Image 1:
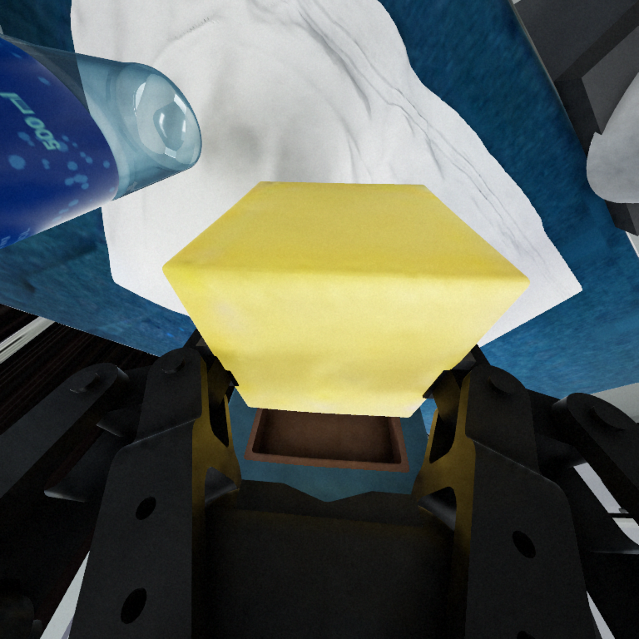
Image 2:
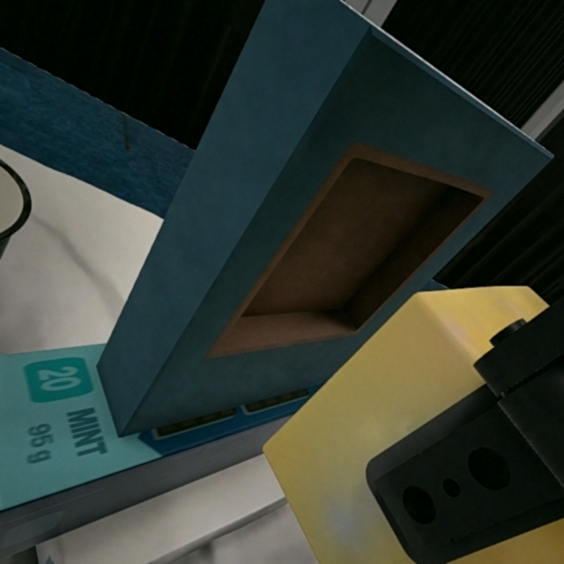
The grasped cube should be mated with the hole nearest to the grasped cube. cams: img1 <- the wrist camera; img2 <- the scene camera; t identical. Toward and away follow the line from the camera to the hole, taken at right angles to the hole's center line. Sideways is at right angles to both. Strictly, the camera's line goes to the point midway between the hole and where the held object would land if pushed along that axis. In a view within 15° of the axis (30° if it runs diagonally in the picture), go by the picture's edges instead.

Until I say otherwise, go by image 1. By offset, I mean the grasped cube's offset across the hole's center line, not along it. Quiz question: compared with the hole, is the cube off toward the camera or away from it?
Away from it

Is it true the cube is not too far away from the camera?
No

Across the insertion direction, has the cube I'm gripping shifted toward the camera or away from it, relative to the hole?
It has shifted away from the camera.
